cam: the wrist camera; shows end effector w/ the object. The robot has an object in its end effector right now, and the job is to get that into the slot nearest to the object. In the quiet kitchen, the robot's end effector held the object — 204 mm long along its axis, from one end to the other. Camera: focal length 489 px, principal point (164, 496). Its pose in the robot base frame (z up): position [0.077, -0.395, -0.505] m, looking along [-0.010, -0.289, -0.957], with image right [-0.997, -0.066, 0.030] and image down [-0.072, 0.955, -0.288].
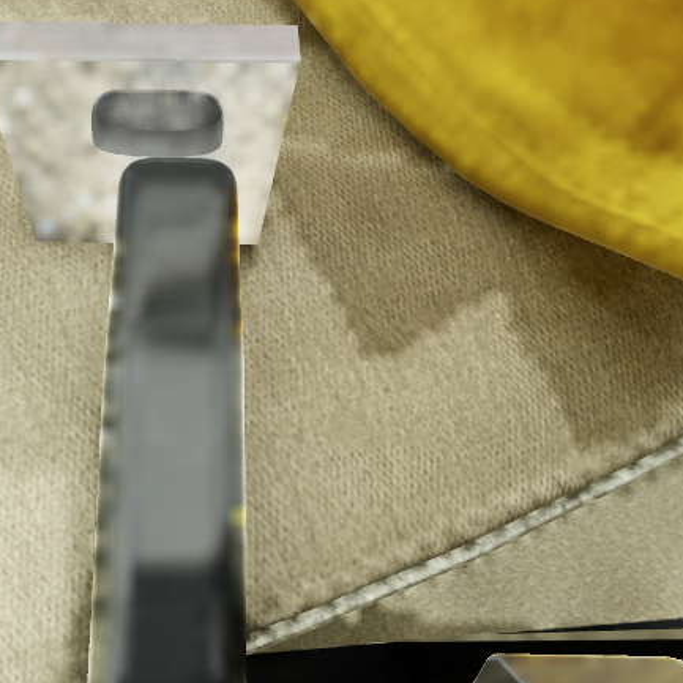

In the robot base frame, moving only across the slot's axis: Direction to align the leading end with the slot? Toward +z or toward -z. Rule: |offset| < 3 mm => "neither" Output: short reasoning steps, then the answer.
Move to the right ≈ -7.5 mm, along [-1.00, -0.05, 0.02]
Move further from the camera ≈ -14.9 mm, along [-0.02, 0.00, -1.00]
z: -7.5 × 0.02 + -14.9 × -1.0 = 14.8 mm
Answer: +z
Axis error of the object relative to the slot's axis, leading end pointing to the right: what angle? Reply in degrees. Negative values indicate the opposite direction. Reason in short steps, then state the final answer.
Leading end at (178, 173)
50 mm back along its center line: (175, 302)
If it were straight, that would be at (176, 290)
The difference has a component of 0.8 px to the left
At about 2.98 px/mm, that's 0.8 / 2.98 = 0.3 mm
Its tail end leans asin(0.3 / 50) = 0° that way
Answer: 0
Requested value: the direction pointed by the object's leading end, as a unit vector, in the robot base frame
[0.05, -0.99, 0.14]
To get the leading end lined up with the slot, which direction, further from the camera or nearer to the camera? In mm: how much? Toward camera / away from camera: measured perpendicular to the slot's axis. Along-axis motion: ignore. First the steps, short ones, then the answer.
Leading end at (178, 173), slot at (157, 125)
Gap along the axis ≈ 2.6 mm
Pushed straight in, it lands at (178, 168)
Its miss has a component of 41.8 px further from the camera
Scale that way ≈ 2.81 px/mm
Offset = 41.8 / 2.81 = 14.9 mm
Answer: 14.9 mm nearer
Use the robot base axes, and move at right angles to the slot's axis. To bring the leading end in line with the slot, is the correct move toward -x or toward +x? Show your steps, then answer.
Move to the right ≈ -7.5 mm, along [-1.00, -0.05, 0.02]
Move further from the camera ≈ -14.9 mm, along [-0.02, 0.00, -1.00]
x: -7.5 × -1.0 + -14.9 × -0.02 = 7.8 mm
Answer: +x
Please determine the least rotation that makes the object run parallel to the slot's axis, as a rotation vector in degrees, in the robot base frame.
[8, 0, 0]
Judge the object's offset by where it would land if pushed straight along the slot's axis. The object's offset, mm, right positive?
7.5 mm
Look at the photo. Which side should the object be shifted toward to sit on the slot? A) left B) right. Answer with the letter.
A
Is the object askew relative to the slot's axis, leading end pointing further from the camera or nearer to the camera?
nearer
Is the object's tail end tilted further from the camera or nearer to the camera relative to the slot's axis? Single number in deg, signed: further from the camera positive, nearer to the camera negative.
8
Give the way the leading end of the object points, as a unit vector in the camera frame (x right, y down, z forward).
[0.02, -0.99, 0.15]
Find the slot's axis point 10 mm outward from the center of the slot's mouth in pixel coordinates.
(156, 148)
